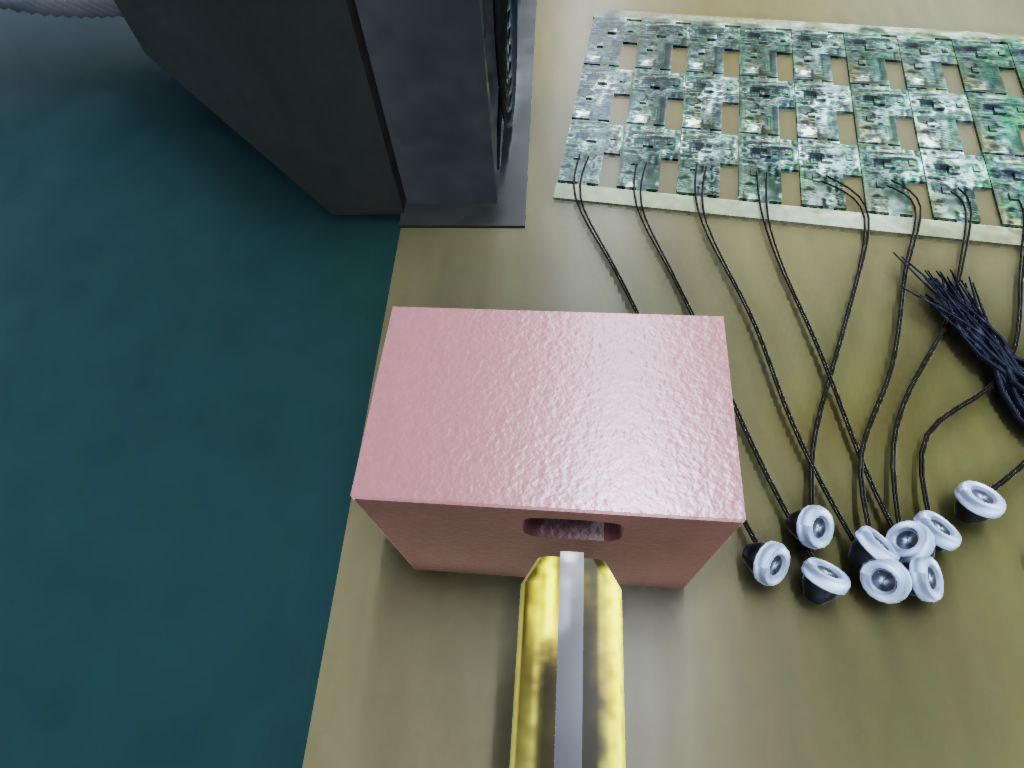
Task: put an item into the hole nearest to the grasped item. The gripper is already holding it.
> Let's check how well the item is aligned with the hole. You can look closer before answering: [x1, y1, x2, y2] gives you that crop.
[330, 348, 750, 768]
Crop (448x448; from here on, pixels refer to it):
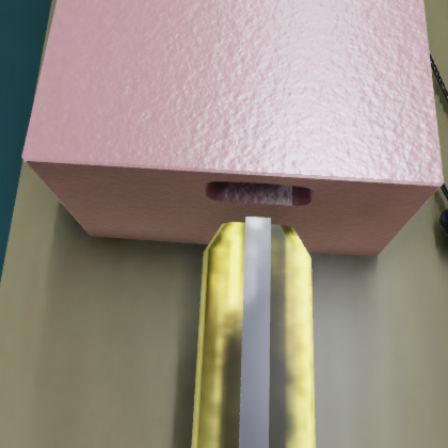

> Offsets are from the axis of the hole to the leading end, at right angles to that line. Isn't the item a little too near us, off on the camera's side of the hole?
Yes

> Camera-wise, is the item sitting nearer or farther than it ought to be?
nearer

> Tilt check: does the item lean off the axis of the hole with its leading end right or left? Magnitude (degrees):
1° left

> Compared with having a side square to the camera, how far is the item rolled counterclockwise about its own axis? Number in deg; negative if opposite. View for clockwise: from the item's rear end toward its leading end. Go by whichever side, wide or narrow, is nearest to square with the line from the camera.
-2

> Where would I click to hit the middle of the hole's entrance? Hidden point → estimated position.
x=258, y=193

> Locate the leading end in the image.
x=257, y=226

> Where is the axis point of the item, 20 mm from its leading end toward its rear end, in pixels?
x=254, y=346

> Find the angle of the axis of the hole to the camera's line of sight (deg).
74

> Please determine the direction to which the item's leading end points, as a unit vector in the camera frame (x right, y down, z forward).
[0.07, -0.86, 0.51]

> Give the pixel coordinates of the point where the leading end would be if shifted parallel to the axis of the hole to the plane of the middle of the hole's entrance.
x=258, y=178

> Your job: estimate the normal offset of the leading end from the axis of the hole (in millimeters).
10.2
